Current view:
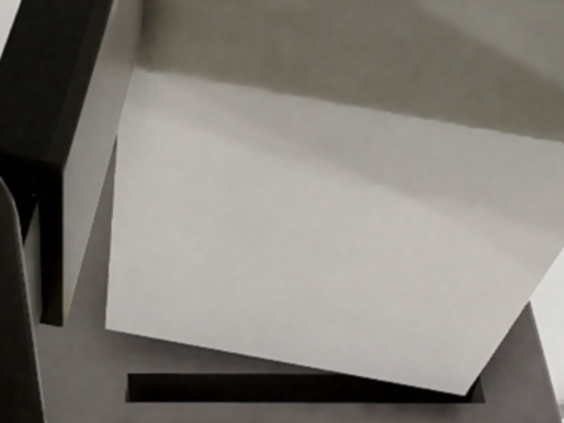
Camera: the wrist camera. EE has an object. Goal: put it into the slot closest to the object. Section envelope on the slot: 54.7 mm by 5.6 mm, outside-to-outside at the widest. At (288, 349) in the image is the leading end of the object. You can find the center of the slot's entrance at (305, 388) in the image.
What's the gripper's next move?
Swing the object's rear end 8° left and 7° away from the camera, pivoting on its leading end. Twist it 8° counterclockwise, as seen from its rear end. Move the object 3.2 mm right and 1.1 mm towards the camera. Then push it straight in.
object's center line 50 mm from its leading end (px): (371, 110)
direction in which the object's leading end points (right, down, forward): [-0.14, 0.53, 0.84]
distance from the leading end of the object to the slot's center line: 3.4 mm
